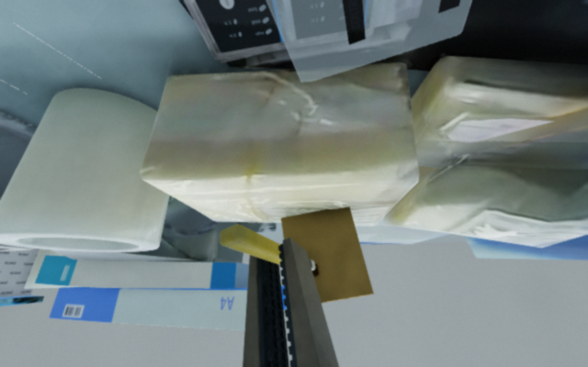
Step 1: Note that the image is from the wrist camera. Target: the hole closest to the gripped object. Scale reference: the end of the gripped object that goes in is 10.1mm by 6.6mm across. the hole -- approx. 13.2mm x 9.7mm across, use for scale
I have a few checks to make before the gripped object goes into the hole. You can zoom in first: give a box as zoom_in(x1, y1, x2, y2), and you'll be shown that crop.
zoom_in(260, 210, 360, 310)
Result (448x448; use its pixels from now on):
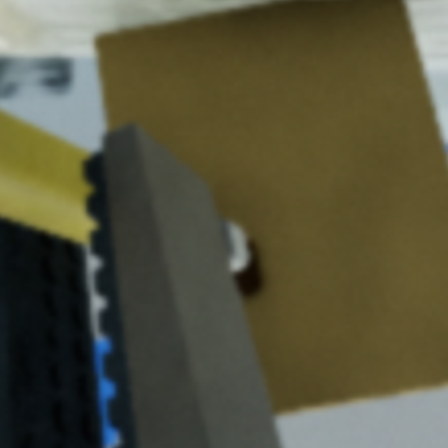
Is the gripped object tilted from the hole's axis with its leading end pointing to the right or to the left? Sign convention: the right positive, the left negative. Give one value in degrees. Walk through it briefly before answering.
Leading end at (220, 255)
50 mm back along its center line: (50, 185)
If it were straight, that would be at (191, 235)
The difference has a component of 145.3 px to the left
At about 8.92 px/mm, that's 145.3 / 8.92 = 16.3 mm
Its back end leans asin(16.3 / 50) = 19° that way, so its leading end points to the right
So: 19
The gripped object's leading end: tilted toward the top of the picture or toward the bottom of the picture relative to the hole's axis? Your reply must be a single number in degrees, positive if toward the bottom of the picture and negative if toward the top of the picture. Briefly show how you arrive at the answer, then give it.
Leading end at (220, 255)
50 mm back along its center line: (50, 185)
If it were straight, that would be at (191, 235)
The difference has a component of 53.7 px toward the top of the picture
At about 9.47 px/mm, that's 53.7 / 9.47 = 5.7 mm
Its back end leans asin(5.7 / 50) = 7° that way, so its leading end points toward the bottom of the picture
So: 7
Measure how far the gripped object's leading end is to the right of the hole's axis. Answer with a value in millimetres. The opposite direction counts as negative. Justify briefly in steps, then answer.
Leading end at (220, 255), hole at (218, 267)
Gap along the axis ≈ 10.4 mm
Pushed straight in, it lands at (224, 257)
Its miss has a component of 5.8 px to the right
Scale that way ≈ 6.16 px/mm
Offset = 5.8 / 6.16 = 0.9 mm
So: 0.9
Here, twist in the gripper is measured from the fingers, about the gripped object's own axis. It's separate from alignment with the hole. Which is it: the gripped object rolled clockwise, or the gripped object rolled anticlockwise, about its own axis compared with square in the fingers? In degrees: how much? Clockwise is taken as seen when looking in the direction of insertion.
2 degrees clockwise
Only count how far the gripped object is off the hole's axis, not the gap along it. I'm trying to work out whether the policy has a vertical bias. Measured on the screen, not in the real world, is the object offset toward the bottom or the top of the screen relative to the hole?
Top
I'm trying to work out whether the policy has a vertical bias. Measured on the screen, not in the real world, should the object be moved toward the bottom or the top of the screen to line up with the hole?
Bottom
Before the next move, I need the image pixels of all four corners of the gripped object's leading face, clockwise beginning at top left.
(187, 243), (244, 224), (254, 267), (195, 285)
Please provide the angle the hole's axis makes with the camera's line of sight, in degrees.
4
